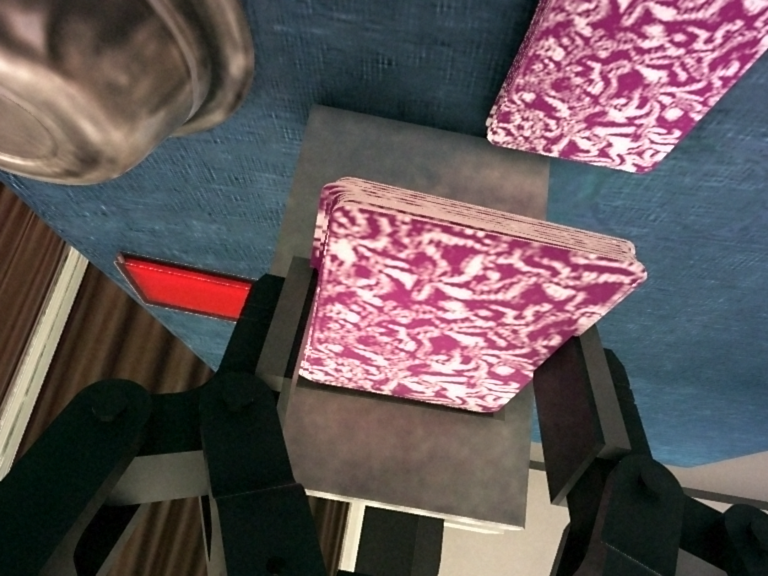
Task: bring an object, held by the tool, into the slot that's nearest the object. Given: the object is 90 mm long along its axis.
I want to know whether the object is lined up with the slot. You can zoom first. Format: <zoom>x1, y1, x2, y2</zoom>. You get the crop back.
<zoom>170, 150, 530, 510</zoom>
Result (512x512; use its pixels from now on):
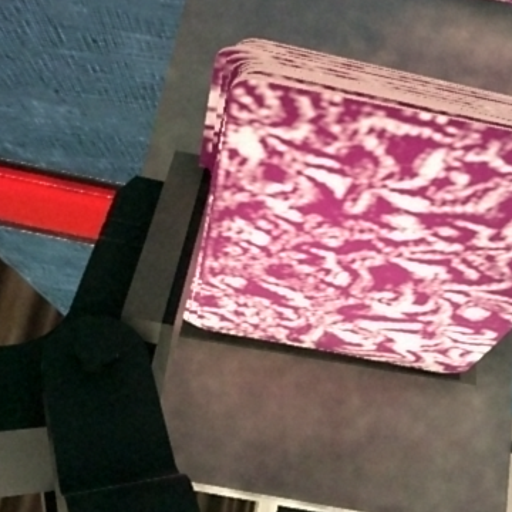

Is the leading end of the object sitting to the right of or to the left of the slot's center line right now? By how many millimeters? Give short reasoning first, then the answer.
Leading end at (318,337), slot at (315,336)
Gap along the axis ≈ 1.6 mm
Pushed straight in, it lands at (317,339)
Its miss has a component of 1.4 px to the right
Scale that way ≈ 4.62 px/mm
Offset = 1.4 / 4.62 = 0.3 mm
=> 0.3 mm right

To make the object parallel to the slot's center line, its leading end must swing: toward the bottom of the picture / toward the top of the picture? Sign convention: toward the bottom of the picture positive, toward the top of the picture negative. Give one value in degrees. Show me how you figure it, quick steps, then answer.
Leading end at (318,337)
50 mm back along its center line: (378,236)
If it were straight, that would be at (357,274)
The difference has a component of 39.2 px toward the top of the picture
At about 5.96 px/mm, that's 39.2 / 5.96 = 6.6 mm
Its rear end leans asin(6.6 / 50) = 8° that way, so its leading end points toward the bottom of the picture
=> -8

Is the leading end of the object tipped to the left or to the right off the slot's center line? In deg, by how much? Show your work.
Leading end at (318,337)
50 mm back along its center line: (378,236)
If it were straight, that would be at (357,274)
The difference has a component of 22.7 px to the right
At about 6.13 px/mm, that's 22.7 / 6.13 = 3.7 mm
Its rear end leans asin(3.7 / 50) = 4° that way, so its leading end points to the left
=> 4° left

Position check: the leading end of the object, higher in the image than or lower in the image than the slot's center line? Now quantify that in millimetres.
0.5 mm lower

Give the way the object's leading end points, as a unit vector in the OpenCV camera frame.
[-0.18, 0.47, 0.86]
